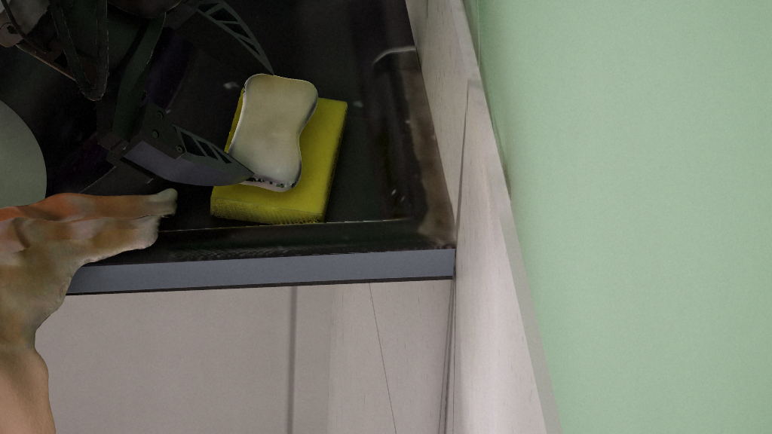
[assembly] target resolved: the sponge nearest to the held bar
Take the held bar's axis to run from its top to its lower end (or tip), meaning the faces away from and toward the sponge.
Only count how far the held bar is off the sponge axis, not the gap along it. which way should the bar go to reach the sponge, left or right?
right
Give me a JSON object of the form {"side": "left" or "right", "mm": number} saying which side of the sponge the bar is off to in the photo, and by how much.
{"side": "left", "mm": 6.8}
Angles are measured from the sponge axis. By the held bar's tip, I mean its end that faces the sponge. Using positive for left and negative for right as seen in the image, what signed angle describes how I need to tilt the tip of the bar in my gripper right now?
-3°
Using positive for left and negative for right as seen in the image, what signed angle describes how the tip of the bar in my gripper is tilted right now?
3°
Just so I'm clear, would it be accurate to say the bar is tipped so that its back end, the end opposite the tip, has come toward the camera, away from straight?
Yes
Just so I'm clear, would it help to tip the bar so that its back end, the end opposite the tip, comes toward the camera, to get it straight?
No
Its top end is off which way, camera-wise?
Toward the camera.
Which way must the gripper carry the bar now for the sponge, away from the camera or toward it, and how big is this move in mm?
Away from the camera, 2.3 mm.
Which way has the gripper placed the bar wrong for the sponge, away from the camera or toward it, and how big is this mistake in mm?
Toward the camera, 2.3 mm.
